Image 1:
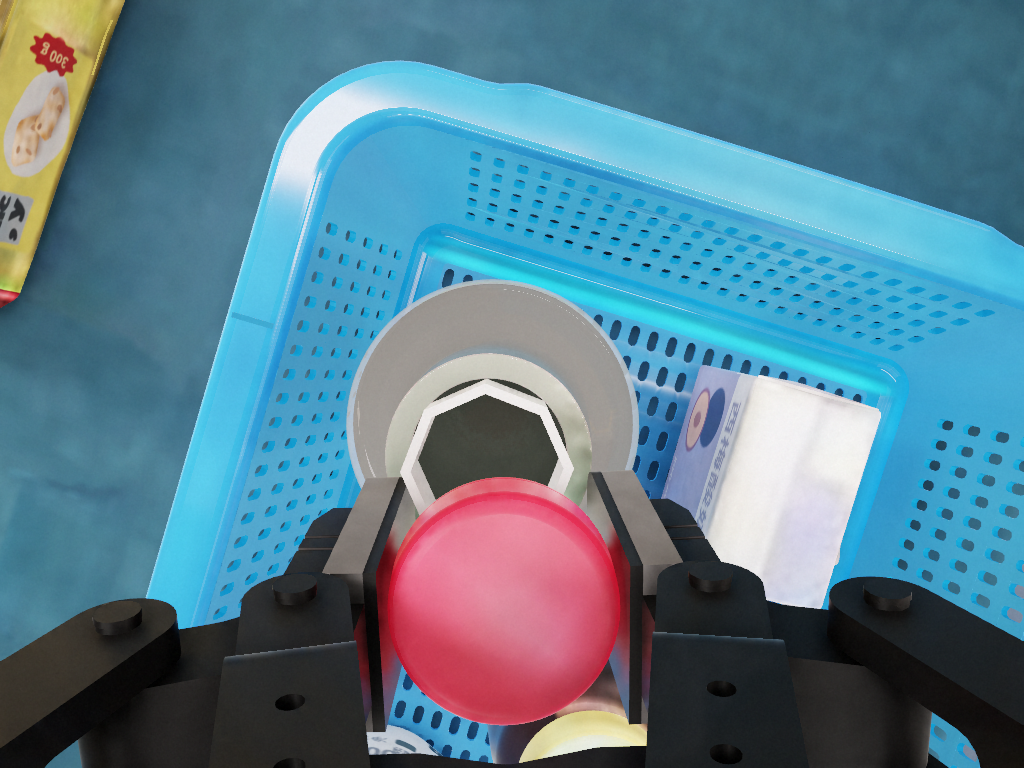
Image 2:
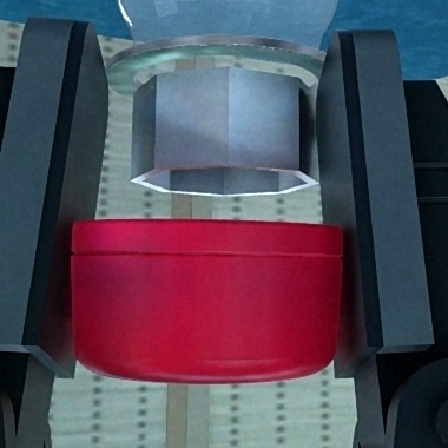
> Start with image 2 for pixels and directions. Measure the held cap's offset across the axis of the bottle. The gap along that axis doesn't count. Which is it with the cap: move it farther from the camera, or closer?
Move it farther from the camera, 15.3 mm.
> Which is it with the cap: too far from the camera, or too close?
Too close to the camera, 15.3 mm.
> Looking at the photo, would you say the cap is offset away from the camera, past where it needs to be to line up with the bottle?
No
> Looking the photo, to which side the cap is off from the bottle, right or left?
Left
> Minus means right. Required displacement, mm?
-1.9 mm
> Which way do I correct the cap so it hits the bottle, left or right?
right
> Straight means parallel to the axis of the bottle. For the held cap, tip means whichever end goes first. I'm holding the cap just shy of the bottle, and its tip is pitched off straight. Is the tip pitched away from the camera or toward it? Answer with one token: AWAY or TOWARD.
TOWARD
